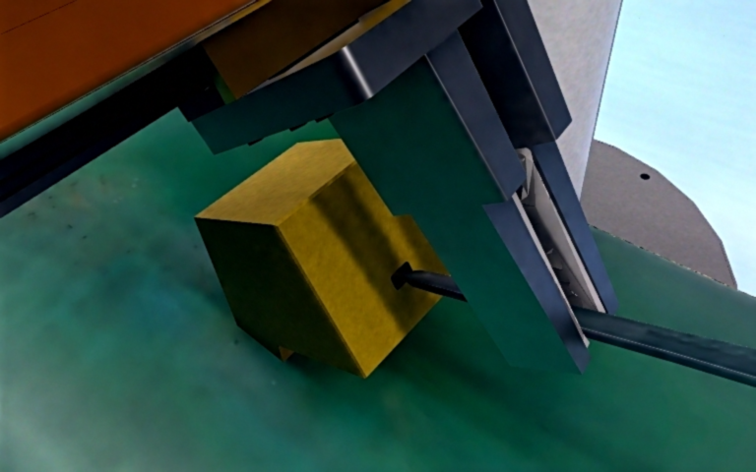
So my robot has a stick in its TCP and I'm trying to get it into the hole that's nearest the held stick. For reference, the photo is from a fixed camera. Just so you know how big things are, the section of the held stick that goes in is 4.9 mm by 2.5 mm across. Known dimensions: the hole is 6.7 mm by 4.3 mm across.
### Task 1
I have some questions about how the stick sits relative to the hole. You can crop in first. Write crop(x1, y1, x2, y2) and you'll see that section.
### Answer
crop(350, 230, 460, 340)
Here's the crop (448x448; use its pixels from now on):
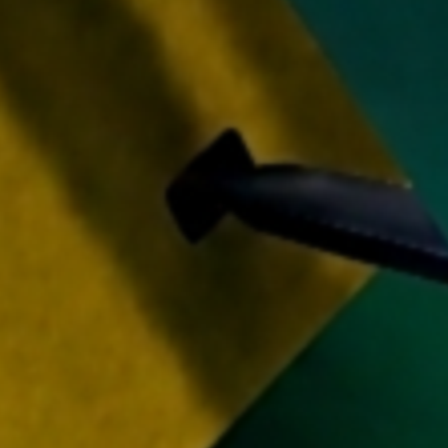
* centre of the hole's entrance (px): (212, 184)
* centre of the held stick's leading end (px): (216, 183)
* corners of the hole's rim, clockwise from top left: (160, 191), (234, 120), (262, 178), (190, 249)
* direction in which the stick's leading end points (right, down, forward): [-0.76, -0.17, 0.63]
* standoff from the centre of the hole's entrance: 0.4 mm
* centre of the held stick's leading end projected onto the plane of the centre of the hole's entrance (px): (211, 182)
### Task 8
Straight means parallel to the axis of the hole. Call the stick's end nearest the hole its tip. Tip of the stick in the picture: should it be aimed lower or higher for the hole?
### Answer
lower
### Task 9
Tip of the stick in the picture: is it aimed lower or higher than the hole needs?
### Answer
higher
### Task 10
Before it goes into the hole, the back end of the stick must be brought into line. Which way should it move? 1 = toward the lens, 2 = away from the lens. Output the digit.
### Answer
1
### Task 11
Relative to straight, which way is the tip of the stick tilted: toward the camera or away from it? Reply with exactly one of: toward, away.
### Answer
toward
